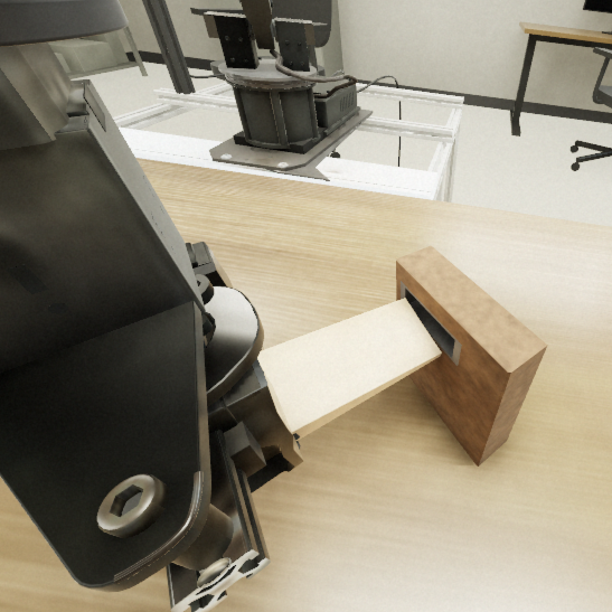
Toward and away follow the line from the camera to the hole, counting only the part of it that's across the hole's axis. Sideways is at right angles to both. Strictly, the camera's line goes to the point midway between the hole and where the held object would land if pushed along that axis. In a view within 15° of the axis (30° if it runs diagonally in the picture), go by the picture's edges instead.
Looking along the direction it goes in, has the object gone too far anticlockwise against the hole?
No
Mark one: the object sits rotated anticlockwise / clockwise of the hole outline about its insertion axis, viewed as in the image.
clockwise
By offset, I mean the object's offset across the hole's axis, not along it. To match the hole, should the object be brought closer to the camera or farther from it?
Closer
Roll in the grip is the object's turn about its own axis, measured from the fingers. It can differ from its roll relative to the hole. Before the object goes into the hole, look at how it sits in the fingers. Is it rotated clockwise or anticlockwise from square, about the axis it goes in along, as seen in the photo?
It's rotated clockwise from square.
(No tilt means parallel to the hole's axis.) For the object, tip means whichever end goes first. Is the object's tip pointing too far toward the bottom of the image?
Yes
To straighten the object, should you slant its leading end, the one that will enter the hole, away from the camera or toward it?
toward
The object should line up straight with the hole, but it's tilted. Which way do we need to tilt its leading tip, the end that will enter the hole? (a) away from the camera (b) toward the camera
b
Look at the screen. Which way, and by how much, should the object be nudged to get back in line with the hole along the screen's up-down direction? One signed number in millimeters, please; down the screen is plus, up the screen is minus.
-0.7 mm
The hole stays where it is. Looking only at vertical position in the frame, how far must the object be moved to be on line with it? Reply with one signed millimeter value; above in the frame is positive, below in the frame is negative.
+0.7 mm
